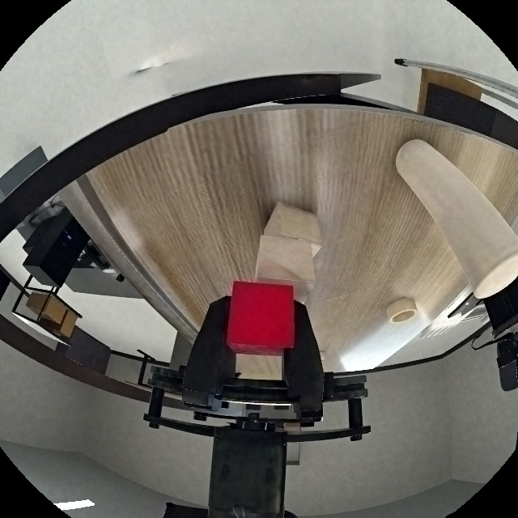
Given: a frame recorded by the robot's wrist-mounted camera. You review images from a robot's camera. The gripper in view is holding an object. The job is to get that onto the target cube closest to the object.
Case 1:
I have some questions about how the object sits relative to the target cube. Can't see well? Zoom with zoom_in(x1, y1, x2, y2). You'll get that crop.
zoom_in(190, 210, 360, 380)
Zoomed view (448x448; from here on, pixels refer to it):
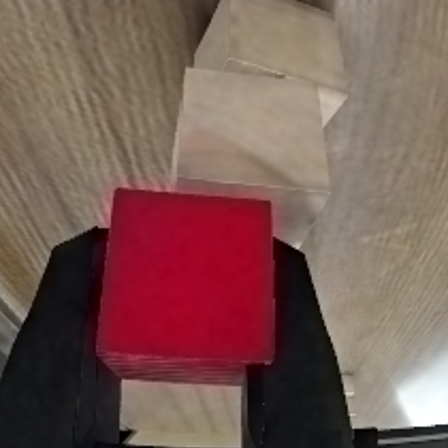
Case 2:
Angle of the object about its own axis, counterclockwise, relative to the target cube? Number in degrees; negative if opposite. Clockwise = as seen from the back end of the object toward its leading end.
1
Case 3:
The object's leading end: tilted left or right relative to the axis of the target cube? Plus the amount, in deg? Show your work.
Leading end at (186, 226)
20 mm back along its center line: (181, 323)
If it were straight, that would be at (180, 319)
The difference has a component of 1.2 px right
At about 5.47 px/mm, that's 1.2 / 5.47 = 0.2 mm
Its back end leans asin(0.2 / 20) = 1° that way, so its leading end points left
=> 1° left
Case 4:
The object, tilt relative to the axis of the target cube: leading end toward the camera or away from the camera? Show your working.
Leading end at (186, 226)
20 mm back along its center line: (181, 323)
If it were straight, that would be at (180, 319)
The difference has a component of 5.0 px away from the camera
At about 1.98 px/mm, that's 5.0 / 1.98 = 2.5 mm
Its back end leans asin(2.5 / 20) = 7° that way, so its leading end points toward the camera
=> toward
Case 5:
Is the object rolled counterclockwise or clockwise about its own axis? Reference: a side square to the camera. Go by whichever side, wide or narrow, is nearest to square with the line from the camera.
clockwise
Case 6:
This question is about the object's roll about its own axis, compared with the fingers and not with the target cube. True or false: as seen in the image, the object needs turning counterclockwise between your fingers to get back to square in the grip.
True
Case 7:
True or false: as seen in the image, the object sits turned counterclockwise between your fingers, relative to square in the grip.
False
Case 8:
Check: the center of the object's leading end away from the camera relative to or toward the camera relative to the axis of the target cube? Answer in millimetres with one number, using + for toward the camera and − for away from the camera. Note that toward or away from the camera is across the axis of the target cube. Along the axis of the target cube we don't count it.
4.0
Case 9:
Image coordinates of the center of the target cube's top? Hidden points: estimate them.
(241, 225)
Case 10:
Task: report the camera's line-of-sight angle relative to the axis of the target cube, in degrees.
59
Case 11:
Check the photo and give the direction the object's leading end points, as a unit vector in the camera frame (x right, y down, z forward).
[0.05, -0.84, 0.55]
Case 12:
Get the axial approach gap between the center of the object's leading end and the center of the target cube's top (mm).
2.9
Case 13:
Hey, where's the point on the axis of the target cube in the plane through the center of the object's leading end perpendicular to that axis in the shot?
(241, 237)
